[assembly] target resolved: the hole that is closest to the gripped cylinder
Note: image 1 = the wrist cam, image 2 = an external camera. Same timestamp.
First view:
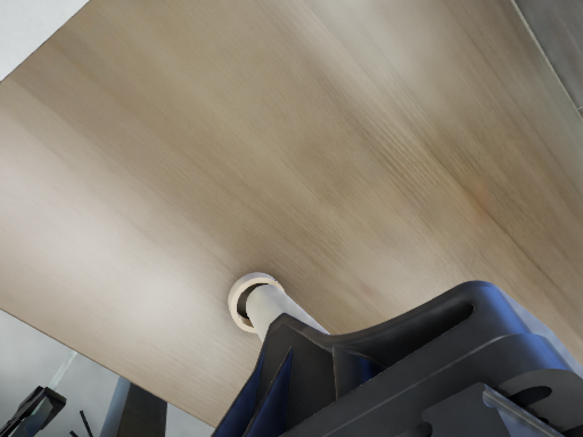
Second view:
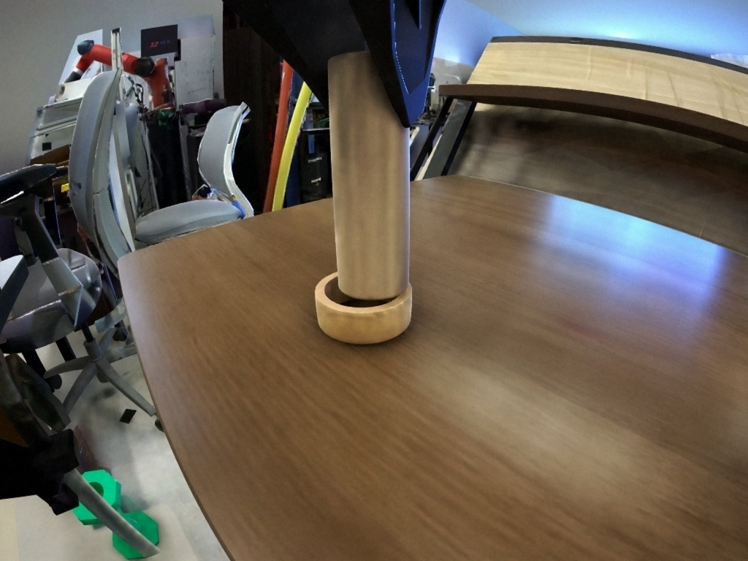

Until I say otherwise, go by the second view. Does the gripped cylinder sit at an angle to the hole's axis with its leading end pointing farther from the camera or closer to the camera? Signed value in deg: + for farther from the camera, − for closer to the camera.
-2.6
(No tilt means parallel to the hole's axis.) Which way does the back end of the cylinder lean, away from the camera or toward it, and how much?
Away from the camera, 2.6 degrees.
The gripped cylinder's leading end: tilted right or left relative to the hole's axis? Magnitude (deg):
right, 0.5°
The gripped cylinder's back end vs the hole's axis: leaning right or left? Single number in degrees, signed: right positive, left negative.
-0.5
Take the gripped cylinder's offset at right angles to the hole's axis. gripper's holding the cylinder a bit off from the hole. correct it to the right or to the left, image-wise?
to the left
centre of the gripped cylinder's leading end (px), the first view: (266, 304)
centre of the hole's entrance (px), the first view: (259, 305)
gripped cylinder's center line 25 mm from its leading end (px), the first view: (275, 316)
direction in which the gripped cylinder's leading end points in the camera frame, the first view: [-0.31, -0.04, 0.95]
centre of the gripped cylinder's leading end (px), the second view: (373, 284)
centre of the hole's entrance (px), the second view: (363, 287)
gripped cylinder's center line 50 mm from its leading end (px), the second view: (370, 162)
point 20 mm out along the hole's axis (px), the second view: (361, 242)
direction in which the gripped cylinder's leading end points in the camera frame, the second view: [0.03, 0.91, 0.41]
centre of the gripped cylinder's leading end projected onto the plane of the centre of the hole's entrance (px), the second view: (373, 287)
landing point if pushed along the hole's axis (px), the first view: (265, 304)
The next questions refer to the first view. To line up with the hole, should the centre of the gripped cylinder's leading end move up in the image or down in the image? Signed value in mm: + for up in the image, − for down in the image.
-0.5
